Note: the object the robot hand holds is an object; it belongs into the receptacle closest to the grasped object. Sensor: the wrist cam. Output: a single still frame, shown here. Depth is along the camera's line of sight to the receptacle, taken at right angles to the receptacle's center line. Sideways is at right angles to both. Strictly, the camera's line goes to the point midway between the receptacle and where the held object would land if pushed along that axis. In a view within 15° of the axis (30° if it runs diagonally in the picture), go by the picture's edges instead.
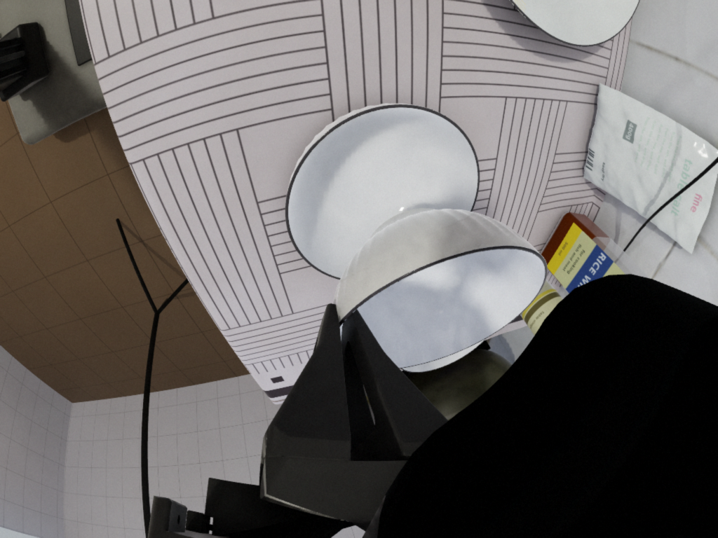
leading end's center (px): (411, 242)
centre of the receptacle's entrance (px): (391, 207)
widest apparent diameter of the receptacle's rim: 200 px
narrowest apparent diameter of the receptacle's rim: 159 px
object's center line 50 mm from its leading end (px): (441, 315)
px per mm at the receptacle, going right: 1.8
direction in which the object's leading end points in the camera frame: [-0.22, -0.78, 0.58]
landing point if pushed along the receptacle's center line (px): (406, 234)

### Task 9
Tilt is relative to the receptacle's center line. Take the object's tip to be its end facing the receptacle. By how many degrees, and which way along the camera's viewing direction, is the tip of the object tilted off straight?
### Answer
6° toward the camera

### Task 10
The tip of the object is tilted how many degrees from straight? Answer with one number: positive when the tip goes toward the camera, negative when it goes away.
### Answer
+6°

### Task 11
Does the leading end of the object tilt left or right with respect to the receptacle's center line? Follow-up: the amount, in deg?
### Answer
right, 7 deg

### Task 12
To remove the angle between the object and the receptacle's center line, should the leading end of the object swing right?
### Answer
no

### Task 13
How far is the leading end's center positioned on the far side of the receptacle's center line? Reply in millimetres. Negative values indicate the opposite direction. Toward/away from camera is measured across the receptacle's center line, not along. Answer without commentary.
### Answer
24

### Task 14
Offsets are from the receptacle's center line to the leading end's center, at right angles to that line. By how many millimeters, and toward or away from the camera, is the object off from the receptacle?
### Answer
24 mm away from the camera.
